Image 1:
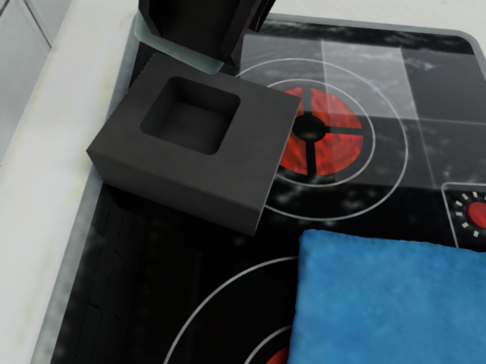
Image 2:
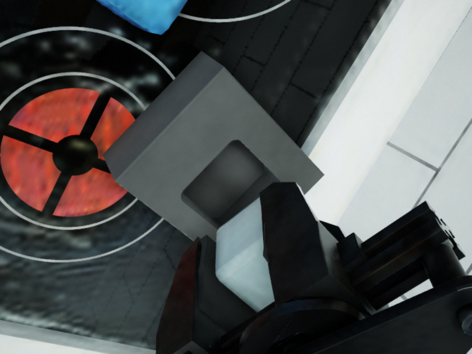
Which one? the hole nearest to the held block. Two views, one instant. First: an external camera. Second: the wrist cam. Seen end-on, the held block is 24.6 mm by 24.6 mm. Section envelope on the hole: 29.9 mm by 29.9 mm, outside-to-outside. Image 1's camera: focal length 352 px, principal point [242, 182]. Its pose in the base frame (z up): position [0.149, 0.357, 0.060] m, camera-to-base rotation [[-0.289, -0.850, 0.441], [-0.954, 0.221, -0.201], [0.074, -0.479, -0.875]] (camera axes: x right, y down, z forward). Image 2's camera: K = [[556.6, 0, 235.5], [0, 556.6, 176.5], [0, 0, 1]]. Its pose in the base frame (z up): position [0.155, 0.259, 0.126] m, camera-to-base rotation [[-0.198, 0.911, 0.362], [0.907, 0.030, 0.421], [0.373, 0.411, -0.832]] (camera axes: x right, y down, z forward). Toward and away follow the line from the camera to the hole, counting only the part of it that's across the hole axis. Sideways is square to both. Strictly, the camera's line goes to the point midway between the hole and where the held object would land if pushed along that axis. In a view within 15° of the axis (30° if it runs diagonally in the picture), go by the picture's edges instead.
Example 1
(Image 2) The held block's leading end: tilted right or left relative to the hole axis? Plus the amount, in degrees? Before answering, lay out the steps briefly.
Leading end at [267, 230]
10 mm back along its center line: [269, 250]
If it were straight, that would be at [281, 247]
The difference has a component of 11.0 px left
At about 3.29 px/mm, that's 11.0 / 3.29 = 3.3 mm
Its tail end leans asin(3.3 / 10) = 19° that way, so its leading end points right
Answer: right, 19°

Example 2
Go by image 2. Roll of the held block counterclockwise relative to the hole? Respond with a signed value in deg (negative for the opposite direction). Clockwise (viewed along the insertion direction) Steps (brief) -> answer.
Across its leading end, its midline runs from [239, 251] to [296, 209]
Matched to the hole, that would run from [238, 250] to [297, 210]
So it's rolled about 2° counterclockwise
Answer: 2
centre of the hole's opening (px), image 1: [191, 113]
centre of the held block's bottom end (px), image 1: [188, 43]
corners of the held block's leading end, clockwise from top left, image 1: [130, 39], [166, 12], [235, 47], [214, 80]
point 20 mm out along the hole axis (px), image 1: [188, 72]
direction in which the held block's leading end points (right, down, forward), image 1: [-0.36, 0.64, 0.68]
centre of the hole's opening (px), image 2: [232, 189]
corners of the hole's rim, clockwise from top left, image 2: [235, 136], [284, 183], [229, 239], [177, 196]
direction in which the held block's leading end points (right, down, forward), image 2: [-0.01, -0.50, 0.87]
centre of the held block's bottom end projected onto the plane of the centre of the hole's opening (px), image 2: [231, 188]
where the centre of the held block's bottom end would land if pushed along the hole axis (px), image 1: [193, 113]

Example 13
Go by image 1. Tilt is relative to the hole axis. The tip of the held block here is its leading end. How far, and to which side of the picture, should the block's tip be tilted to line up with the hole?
18° to the right

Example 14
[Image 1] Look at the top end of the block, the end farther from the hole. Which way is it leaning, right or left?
Right
